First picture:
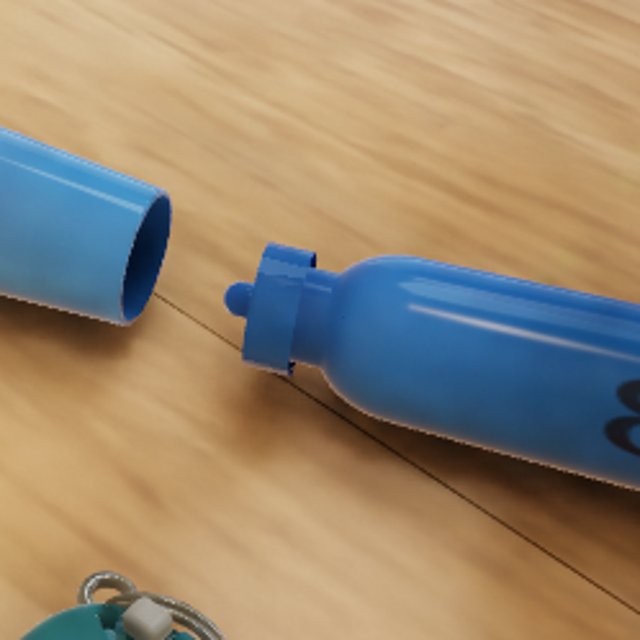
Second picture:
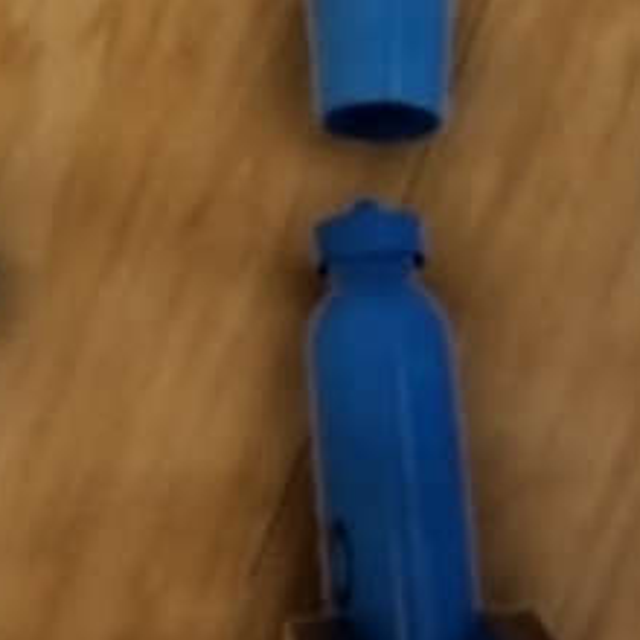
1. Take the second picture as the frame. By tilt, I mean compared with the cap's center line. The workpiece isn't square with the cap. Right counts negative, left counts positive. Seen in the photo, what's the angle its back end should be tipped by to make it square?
6°

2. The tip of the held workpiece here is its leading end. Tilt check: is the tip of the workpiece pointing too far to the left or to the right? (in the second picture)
left

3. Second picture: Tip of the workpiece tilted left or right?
Left

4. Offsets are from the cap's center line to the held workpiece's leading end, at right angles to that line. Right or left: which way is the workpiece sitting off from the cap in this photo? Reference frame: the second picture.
left

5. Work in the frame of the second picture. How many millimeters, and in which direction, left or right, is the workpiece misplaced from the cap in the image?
2.1 mm, left

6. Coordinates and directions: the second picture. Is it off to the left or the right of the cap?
left
